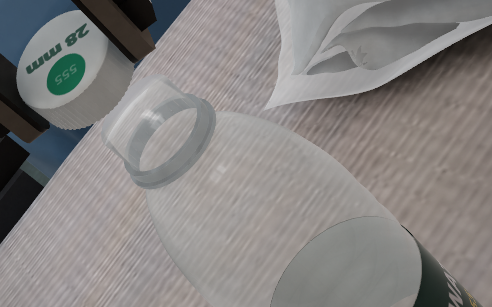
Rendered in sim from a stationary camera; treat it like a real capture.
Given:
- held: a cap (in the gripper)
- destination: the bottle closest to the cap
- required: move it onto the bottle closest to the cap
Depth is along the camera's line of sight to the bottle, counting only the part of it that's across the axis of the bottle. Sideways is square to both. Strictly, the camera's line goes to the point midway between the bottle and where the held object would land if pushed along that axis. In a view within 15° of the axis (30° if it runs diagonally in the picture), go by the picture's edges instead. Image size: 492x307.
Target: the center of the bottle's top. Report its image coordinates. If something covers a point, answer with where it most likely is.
(135, 110)
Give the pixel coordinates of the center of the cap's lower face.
(88, 80)
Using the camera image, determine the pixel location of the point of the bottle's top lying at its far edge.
(119, 96)
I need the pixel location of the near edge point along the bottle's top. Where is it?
(151, 125)
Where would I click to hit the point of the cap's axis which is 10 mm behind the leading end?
(66, 61)
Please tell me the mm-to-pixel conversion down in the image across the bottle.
3.5
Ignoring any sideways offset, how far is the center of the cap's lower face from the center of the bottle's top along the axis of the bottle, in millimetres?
17.1 mm
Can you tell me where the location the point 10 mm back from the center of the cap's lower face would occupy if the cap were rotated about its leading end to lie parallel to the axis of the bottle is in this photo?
(62, 57)
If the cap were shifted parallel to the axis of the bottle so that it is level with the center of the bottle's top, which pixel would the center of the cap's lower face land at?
(129, 117)
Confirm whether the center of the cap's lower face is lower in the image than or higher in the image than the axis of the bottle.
lower
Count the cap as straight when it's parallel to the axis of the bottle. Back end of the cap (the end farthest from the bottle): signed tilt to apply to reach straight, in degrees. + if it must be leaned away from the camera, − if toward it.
17.2°
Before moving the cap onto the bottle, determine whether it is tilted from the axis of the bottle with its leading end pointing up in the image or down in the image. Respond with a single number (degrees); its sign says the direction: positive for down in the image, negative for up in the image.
-1.5
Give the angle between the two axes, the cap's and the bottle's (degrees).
17.2°
